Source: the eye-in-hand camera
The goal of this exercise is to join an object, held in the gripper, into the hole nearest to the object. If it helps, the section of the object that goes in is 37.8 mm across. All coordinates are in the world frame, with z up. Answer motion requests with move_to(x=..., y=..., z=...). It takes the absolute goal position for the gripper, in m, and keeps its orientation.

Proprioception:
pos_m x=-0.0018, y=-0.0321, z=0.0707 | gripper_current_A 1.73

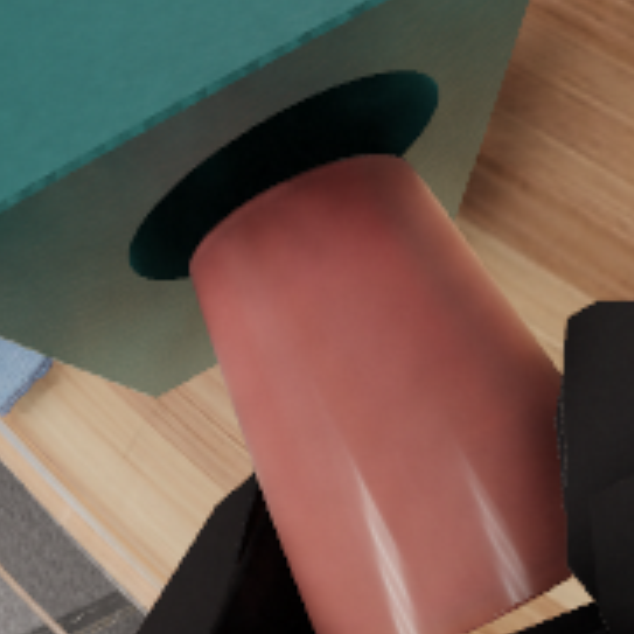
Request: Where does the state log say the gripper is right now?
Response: x=-0.0018, y=-0.0321, z=0.0707
